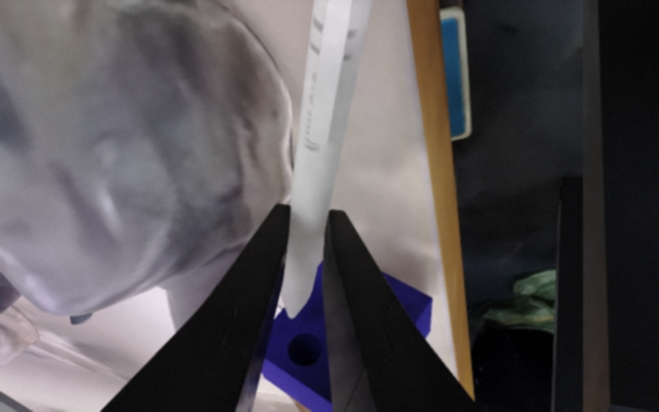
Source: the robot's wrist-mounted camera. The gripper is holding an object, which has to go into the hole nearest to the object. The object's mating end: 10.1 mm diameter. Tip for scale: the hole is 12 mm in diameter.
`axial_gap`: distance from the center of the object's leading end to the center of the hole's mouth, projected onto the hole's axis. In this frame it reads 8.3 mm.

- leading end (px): (291, 318)
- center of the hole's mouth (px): (304, 349)
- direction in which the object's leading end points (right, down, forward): [-0.13, 0.62, 0.78]
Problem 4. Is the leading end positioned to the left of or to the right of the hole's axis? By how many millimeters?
left, 1.2 mm
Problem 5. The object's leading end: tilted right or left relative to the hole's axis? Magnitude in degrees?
left, 12°
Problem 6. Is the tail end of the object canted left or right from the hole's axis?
right
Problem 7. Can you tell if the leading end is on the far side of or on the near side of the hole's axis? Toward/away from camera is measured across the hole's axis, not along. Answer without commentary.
far side
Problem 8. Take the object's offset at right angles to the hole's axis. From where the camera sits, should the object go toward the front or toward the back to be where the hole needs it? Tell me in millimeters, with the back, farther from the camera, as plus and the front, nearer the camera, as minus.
-8.3 mm
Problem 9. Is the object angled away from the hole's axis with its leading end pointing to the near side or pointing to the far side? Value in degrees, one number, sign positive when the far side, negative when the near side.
6
